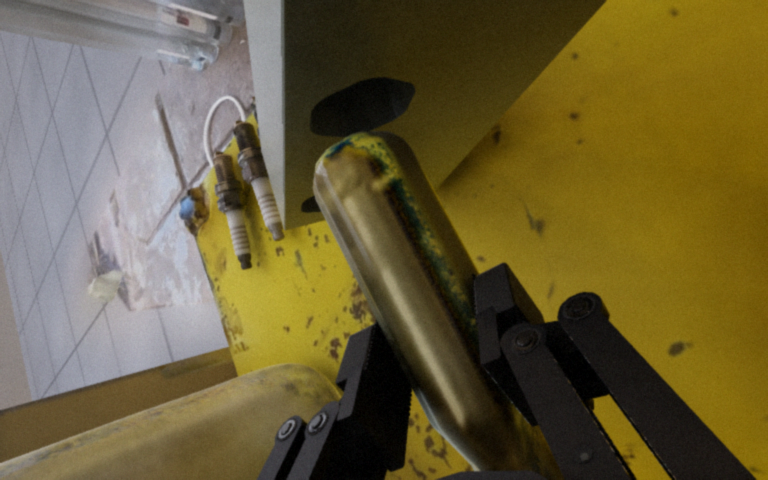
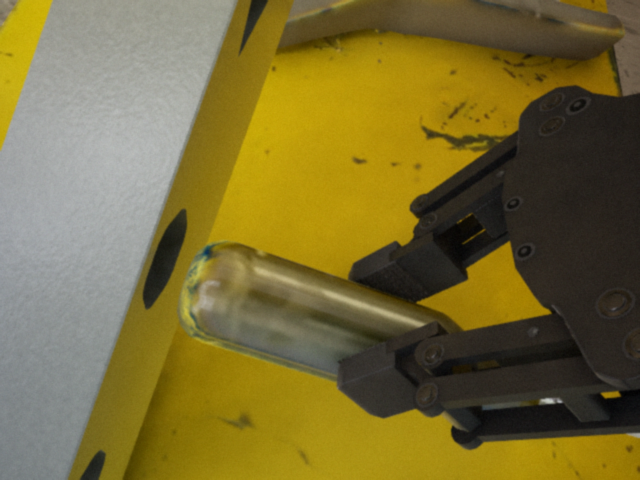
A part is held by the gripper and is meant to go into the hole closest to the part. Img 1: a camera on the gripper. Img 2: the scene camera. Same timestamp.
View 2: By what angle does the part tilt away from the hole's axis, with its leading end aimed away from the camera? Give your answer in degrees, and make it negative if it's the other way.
-9

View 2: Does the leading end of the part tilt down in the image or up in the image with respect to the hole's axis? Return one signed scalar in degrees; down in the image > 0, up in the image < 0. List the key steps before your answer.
Leading end at [184, 280]
50 mm back along its center line: [358, 336]
If it were straight, that would be at [362, 344]
The difference has a component of 6.3 px up in the image
At about 3.71 px/mm, that's 6.3 / 3.71 = 1.7 mm
Its back end leans asin(1.7 / 50) = 2° that way, so its leading end points down in the image
Final answer: 2

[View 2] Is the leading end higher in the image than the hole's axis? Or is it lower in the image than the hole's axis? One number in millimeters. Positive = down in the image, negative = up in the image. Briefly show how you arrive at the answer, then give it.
Leading end at [184, 280], hole at [166, 258]
Gap along the axis ≈ 7.8 mm
Pushed straight in, it lands at [156, 270]
Its miss has a component of 13.9 px down in the image
Scale that way ≈ 3.75 px/mm
Offset = 13.9 / 3.75 = 3.7 mm
Final answer: 3.7

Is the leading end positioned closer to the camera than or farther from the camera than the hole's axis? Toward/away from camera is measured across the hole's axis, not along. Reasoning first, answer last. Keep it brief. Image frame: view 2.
View 2: leading end at [184, 280], hole at [166, 258]
View 1: leading end at [347, 146], hole at [362, 110]
Let g be the gap along the axis, d the offset away from view 2's camera, and s the offset downward in view 2
s ≈ 3.7 mm
In view 2 it looks 6.4 mm out along the axis: 0.98 g + 0.21 d = 6.4
In view 1 it looks -6.6 mm across the axis (right is positive): 0.89 d - 0.46 s = -6.6
Solving: g = 7.7 mm, d = -5.5 mm
Final answer: closer
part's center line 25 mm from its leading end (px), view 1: [391, 230]
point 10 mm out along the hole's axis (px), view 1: [373, 144]
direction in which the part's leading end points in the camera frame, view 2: [-0.93, -0.32, -0.17]
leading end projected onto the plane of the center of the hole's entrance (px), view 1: [339, 119]

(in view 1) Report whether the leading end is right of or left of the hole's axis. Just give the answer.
left

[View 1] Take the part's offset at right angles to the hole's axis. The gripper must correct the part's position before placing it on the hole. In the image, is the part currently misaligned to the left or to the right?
To the left

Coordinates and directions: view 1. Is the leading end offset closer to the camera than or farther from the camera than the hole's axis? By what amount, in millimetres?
0.9 mm farther
